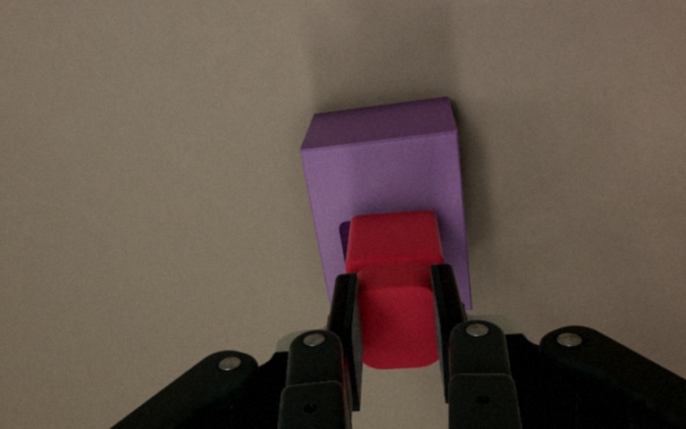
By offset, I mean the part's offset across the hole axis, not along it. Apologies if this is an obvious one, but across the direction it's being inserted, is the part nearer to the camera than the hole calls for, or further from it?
nearer
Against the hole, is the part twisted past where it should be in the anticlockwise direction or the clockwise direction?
clockwise
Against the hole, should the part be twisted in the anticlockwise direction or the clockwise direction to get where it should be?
anticlockwise
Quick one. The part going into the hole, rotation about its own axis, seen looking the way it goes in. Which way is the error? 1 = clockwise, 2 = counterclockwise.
1
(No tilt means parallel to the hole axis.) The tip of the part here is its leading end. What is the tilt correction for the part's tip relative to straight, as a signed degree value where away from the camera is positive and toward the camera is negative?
-5°
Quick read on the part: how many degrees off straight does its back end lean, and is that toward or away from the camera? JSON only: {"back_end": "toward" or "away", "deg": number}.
{"back_end": "toward", "deg": 5}
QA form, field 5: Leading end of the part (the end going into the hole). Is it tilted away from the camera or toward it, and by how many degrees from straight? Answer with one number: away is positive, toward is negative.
5°
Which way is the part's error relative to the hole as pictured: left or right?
Right
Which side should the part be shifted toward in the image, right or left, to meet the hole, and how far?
Left, 3.7 mm
